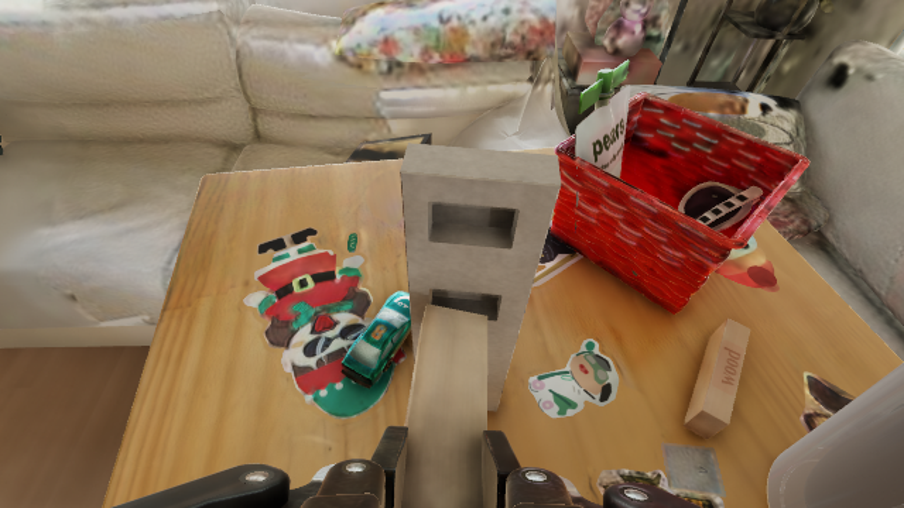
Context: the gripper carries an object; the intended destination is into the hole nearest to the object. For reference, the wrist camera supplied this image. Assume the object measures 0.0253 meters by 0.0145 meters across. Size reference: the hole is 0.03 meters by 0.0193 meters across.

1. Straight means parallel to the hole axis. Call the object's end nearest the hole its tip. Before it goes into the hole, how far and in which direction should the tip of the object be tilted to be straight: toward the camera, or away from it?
9.2° toward the camera

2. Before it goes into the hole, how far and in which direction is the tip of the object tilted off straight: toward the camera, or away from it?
9.2° away from the camera

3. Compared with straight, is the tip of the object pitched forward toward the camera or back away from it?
The tip is pitched back away from the camera.

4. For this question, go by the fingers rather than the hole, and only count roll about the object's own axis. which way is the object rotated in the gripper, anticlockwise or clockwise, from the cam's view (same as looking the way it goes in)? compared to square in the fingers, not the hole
clockwise

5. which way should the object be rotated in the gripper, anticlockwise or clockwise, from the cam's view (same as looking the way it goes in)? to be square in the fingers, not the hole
anticlockwise

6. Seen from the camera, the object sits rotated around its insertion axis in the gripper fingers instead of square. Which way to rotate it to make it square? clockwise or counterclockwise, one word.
counterclockwise

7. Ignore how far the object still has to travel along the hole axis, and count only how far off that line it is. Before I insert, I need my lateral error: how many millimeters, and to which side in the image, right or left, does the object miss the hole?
3.7 mm, left

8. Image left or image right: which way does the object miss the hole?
Image left

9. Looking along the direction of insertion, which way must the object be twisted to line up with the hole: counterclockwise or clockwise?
counterclockwise
